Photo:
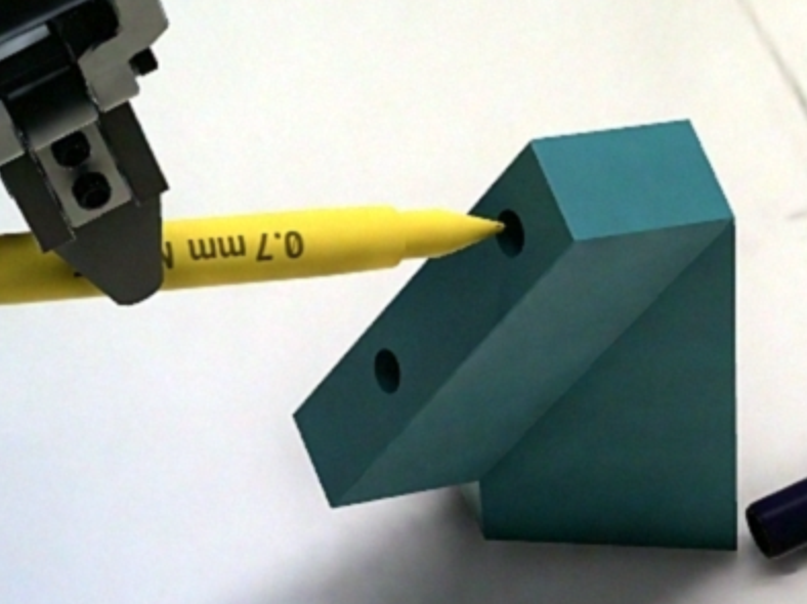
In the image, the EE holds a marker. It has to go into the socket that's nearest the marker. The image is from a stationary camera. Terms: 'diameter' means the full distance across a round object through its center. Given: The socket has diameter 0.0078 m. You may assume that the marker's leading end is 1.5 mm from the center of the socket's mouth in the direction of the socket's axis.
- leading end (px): [505, 226]
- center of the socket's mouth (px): [509, 233]
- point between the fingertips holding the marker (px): [134, 282]
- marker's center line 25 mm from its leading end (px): [372, 238]
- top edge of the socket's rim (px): [506, 209]
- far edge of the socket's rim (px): [496, 235]
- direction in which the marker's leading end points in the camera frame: [0.83, -0.09, 0.55]
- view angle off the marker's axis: 56°
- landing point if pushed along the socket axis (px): [512, 225]
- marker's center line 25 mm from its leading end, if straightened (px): [375, 245]
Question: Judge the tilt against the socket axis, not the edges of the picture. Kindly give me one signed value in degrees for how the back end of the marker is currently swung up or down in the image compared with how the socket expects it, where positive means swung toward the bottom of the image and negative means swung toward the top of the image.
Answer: -3°
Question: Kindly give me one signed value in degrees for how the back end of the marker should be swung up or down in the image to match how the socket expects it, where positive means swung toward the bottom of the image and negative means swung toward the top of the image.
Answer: +3°
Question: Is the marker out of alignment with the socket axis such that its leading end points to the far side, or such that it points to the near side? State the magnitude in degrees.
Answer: 1° to the near side
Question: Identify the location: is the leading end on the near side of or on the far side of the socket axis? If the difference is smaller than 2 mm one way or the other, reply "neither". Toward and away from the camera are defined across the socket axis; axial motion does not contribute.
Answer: neither
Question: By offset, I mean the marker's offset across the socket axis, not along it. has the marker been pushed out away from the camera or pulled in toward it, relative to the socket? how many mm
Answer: pulled in toward the camera, 1.1 mm
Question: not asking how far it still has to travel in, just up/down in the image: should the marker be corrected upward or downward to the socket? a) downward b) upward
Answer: a
